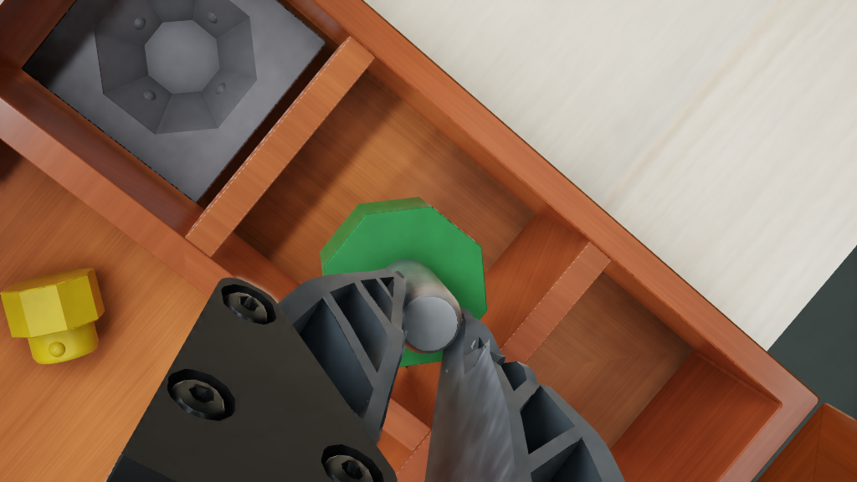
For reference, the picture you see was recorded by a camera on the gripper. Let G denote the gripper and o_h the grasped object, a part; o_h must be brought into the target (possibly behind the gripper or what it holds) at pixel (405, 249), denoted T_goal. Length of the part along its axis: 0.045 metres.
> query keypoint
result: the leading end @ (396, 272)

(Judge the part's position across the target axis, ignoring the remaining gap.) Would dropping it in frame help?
No

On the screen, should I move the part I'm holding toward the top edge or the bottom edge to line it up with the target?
top

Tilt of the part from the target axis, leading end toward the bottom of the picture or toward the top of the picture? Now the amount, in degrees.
0°

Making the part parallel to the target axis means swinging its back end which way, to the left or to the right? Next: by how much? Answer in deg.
Left, 1°

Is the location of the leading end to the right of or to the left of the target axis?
Left

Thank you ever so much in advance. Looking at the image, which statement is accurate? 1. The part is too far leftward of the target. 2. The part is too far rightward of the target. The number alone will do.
1

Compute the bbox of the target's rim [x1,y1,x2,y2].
[209, 55, 591, 430]

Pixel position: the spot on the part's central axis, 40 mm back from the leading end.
(425, 316)

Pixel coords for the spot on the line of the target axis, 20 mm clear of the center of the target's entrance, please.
(417, 265)

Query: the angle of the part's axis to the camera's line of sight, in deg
13°

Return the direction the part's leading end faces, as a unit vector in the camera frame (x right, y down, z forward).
[-0.15, -0.15, 0.98]

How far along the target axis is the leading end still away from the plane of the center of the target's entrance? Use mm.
Hard to tell from nearly end-on: roughly 0 to 18 mm. A side view would settle it.

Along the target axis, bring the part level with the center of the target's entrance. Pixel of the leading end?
(394, 269)
